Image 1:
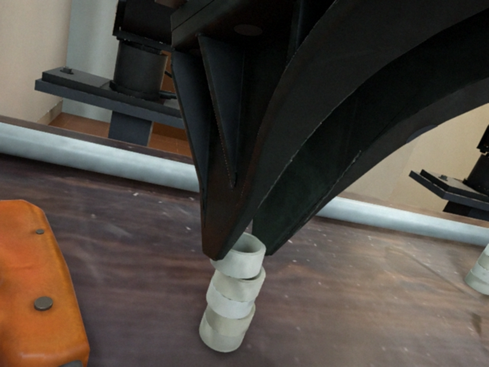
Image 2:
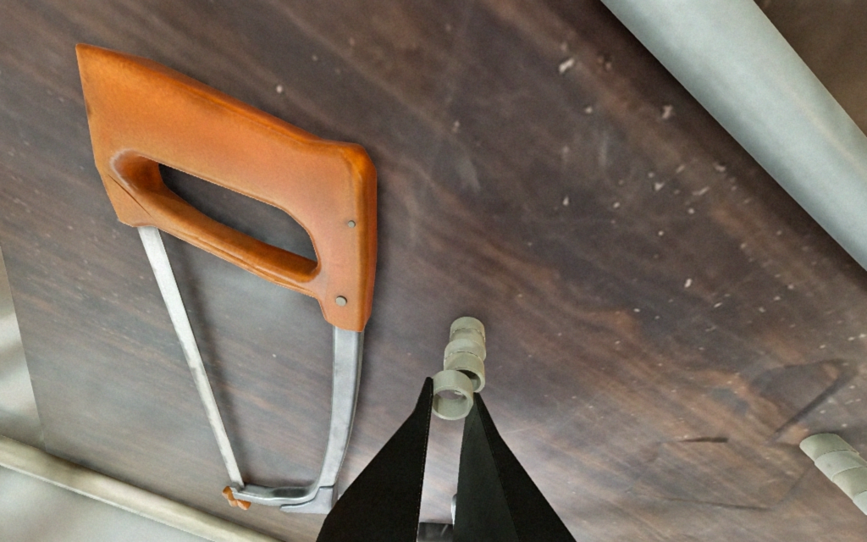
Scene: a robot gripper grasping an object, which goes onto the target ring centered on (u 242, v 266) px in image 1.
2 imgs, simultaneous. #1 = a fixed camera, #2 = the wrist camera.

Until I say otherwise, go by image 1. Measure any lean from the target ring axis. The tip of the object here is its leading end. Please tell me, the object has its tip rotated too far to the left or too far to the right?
Too far to the right.
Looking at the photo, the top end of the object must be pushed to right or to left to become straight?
right
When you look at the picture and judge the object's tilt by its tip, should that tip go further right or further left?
The tip should go further left.
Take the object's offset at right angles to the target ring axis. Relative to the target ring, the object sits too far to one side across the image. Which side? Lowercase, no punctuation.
left
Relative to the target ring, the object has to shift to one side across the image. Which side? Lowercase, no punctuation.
right
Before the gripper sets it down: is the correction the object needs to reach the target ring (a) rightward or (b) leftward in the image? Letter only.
a
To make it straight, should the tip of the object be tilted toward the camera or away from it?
The tip should be tilted 4° away from the camera.
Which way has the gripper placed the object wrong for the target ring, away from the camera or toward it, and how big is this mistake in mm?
Toward the camera, 5 mm.
